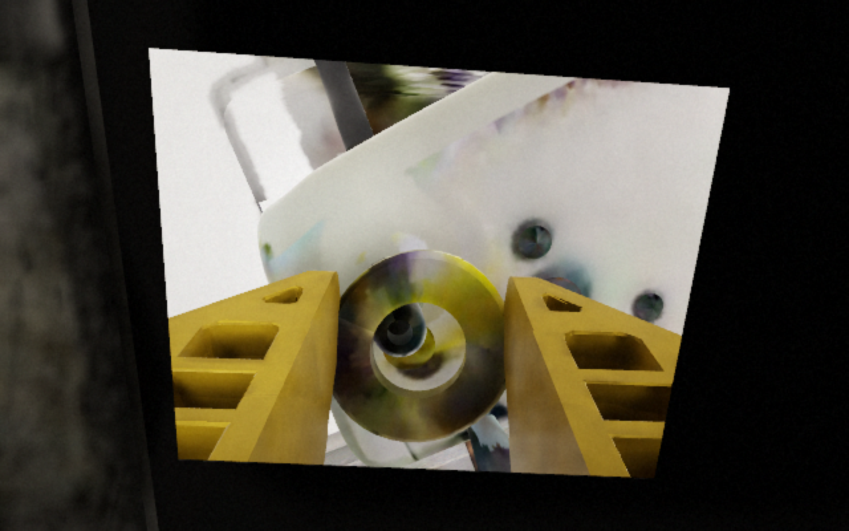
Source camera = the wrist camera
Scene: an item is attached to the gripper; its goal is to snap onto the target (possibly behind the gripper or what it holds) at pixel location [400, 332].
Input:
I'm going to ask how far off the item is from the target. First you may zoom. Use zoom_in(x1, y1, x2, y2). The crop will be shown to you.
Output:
zoom_in(300, 240, 560, 500)
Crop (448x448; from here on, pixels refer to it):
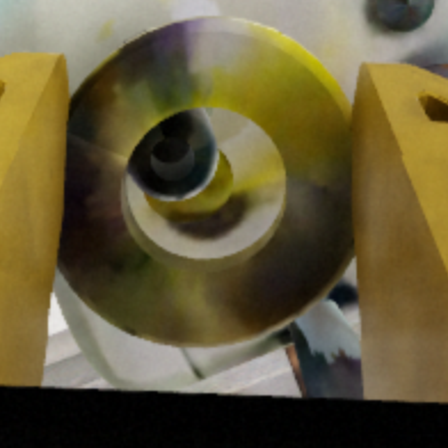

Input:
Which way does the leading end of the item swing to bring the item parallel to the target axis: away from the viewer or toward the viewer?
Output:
Toward

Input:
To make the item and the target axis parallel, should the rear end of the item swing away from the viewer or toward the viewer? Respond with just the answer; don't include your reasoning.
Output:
Away

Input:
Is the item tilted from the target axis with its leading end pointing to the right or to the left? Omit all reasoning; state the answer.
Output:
Right

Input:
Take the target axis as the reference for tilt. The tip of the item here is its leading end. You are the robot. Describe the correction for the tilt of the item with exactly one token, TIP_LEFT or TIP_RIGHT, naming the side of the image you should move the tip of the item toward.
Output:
TIP_LEFT
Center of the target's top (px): (174, 158)
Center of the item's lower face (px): (202, 177)
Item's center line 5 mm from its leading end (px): (201, 188)
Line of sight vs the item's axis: 14°

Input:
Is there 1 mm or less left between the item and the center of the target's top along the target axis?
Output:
No
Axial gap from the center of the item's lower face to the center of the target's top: 7.6 mm
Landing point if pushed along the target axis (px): (195, 154)
